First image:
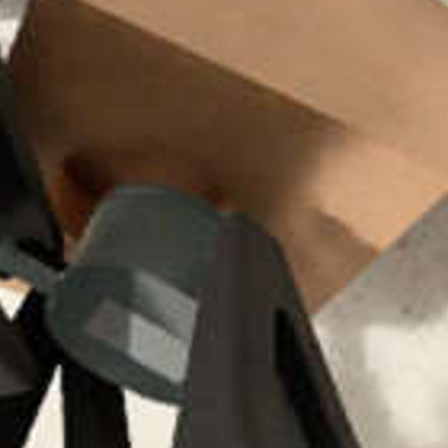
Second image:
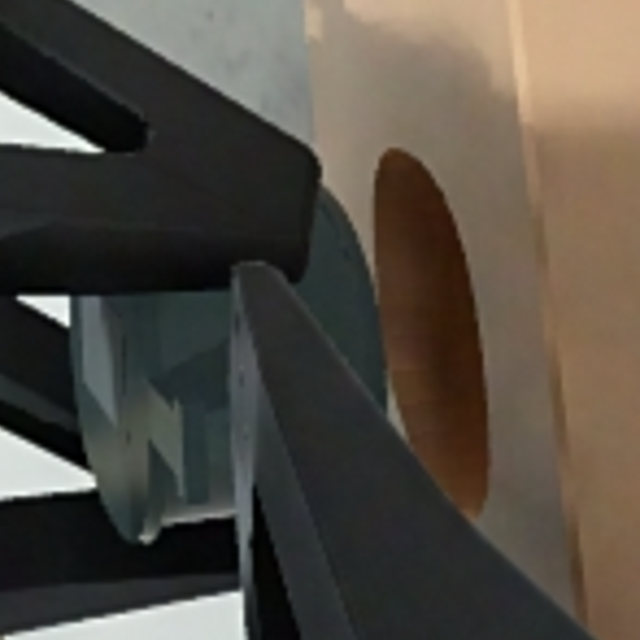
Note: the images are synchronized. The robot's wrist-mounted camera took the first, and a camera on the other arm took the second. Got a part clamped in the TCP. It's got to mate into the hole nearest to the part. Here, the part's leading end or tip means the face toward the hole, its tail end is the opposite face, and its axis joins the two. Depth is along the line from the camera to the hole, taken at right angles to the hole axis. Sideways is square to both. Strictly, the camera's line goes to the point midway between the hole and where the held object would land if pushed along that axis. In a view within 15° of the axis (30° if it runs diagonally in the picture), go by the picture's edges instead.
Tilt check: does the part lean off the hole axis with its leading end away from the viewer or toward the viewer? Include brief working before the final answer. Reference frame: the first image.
If it were straight, the part would be seen about 48° from end-on
It's seen about 46° from end-on
Its tail end leans 48 - 46 = 2° toward the viewer, so its leading end points away from the viewer
Answer: away
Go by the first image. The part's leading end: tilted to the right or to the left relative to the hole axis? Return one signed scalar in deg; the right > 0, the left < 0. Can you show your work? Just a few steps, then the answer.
Leading end at [176, 254]
20 mm back along its center line: [144, 340]
If it were straight, that would be at [164, 348]
The difference has a component of 20.8 px to the left
At about 6.35 px/mm, that's 20.8 / 6.35 = 3.3 mm
Its tail end leans asin(3.3 / 20) = 9° that way, so its leading end points to the right
Answer: 9
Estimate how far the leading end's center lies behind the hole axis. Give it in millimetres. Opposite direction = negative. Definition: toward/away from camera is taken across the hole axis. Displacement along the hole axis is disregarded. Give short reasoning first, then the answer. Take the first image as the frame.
The first image: leading end at [176, 254], hole at [138, 210]
The second image: leading end at [314, 328], hole at [422, 321]
Let g be the gap along the axis, d the offset away from the first image's camera, and s the offset to the right in the first image
s ≈ 8.0 mm
In the first image it looks 6.2 mm out along the axis: 0.71 g + 0.7 d - 0.03 s = 6.2
In the second image it looks -0.1 mm across the axis (down is positive): -1.0 d + 0.09 s = -0.1
Solving: g = 8.3 mm, d = 0.8 mm
Answer: 0.8
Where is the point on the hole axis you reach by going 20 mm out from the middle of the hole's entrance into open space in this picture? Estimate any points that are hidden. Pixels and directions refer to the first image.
[122, 296]
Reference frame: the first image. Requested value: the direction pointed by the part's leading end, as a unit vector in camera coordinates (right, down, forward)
[0.29, -0.64, 0.71]
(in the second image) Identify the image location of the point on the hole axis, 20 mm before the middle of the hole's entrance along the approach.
[196, 338]
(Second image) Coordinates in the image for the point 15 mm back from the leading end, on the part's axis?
[159, 344]
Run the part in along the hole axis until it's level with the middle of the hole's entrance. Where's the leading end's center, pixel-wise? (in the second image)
[401, 321]
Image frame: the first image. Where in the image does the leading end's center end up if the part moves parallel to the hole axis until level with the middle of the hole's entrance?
[181, 221]
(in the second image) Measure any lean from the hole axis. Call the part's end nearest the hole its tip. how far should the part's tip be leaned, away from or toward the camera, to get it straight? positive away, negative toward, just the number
-10°
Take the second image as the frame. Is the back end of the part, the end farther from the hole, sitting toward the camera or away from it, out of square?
Toward the camera
